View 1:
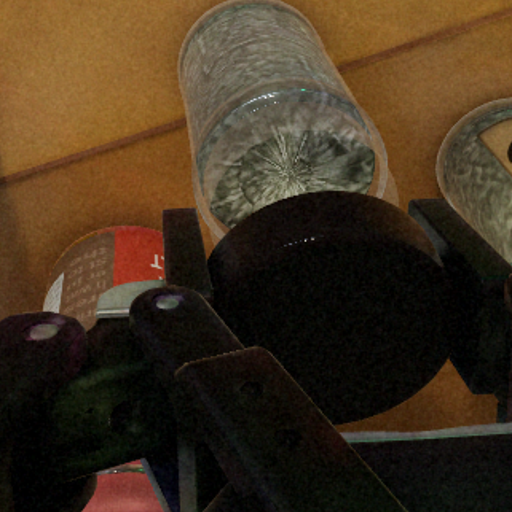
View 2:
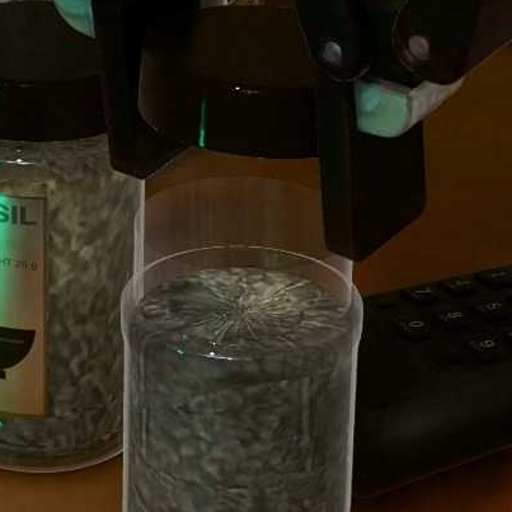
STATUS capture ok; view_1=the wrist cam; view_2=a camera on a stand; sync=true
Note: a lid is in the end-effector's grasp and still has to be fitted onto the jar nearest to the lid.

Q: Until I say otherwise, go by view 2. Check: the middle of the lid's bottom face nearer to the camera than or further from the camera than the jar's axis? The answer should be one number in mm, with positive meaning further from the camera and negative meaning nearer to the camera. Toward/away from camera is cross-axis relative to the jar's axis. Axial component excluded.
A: 1.6

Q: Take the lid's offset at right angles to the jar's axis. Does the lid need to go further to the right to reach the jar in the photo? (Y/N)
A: N

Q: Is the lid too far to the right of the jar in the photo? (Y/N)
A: Y

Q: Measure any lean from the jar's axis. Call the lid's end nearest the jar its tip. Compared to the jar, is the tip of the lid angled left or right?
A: Left.

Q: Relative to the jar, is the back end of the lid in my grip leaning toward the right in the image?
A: Yes

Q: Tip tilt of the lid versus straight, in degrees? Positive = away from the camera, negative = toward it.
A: -3°

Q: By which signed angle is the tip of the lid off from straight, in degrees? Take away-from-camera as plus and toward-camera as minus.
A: -3°
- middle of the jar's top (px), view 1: (291, 181)
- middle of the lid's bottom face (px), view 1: (318, 289)
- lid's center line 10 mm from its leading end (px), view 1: (329, 327)
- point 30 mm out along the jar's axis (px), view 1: (319, 258)
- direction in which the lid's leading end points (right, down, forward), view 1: [-0.05, -0.47, 0.88]
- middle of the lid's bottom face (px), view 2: (263, 113)
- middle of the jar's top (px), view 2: (242, 294)
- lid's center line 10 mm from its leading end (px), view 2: (267, 60)
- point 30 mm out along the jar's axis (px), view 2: (246, 145)
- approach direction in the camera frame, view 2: [-0.02, 0.90, 0.44]
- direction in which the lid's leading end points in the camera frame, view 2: [-0.07, 0.92, 0.39]
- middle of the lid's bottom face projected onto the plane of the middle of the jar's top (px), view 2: (258, 291)
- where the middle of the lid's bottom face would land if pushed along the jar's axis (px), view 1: (285, 193)

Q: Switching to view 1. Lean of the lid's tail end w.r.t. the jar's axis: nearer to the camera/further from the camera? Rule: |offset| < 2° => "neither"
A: further

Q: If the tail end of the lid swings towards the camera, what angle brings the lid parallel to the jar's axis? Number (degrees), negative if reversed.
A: 4
